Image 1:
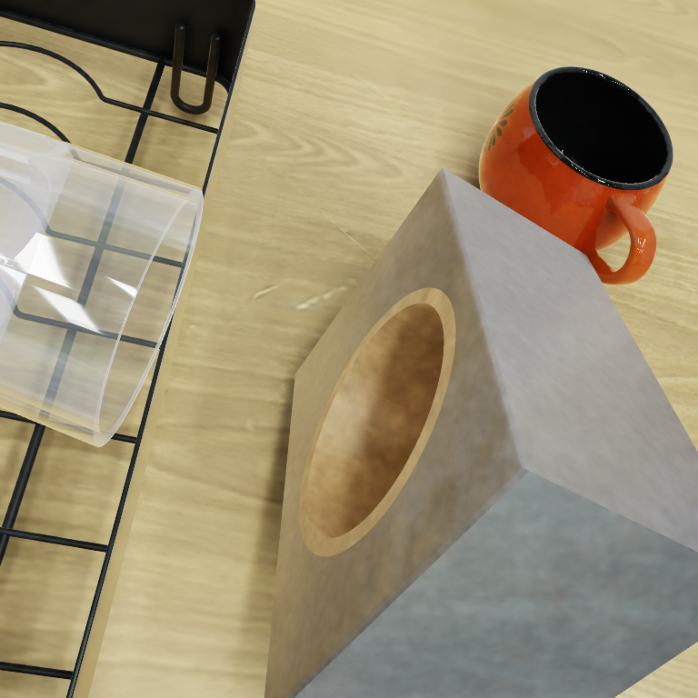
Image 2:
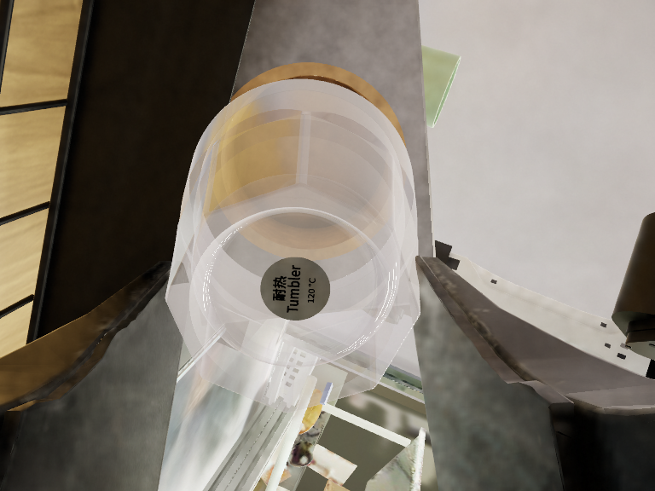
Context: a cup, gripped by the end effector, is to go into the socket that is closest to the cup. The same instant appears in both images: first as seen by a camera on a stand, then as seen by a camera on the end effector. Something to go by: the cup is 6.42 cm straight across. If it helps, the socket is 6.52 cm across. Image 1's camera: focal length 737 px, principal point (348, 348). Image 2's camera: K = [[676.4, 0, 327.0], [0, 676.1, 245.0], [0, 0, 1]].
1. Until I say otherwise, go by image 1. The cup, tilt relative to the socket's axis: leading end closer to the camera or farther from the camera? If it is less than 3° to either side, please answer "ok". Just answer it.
farther

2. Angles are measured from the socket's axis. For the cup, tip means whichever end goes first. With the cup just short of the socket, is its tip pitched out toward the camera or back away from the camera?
Back away from the camera

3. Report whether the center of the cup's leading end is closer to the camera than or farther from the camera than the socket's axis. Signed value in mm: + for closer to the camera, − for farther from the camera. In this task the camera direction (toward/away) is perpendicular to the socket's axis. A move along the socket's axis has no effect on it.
-0.1

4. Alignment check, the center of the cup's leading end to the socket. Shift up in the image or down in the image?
up

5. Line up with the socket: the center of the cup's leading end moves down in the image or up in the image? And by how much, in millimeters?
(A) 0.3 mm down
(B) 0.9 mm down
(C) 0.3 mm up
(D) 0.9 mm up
D
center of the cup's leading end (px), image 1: (146, 315)
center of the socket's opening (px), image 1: (369, 416)
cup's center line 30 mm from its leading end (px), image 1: (14, 265)
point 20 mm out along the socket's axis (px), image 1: (301, 384)
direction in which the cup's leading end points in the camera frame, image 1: [0.85, 0.34, 0.40]
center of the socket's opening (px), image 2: (308, 164)
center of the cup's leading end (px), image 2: (301, 193)
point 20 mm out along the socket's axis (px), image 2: (307, 172)
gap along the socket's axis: 61.3 mm
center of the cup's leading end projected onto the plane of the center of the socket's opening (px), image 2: (306, 166)
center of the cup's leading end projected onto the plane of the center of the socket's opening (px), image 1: (367, 419)

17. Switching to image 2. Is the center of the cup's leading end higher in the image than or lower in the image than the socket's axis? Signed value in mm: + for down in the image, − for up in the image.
0.5
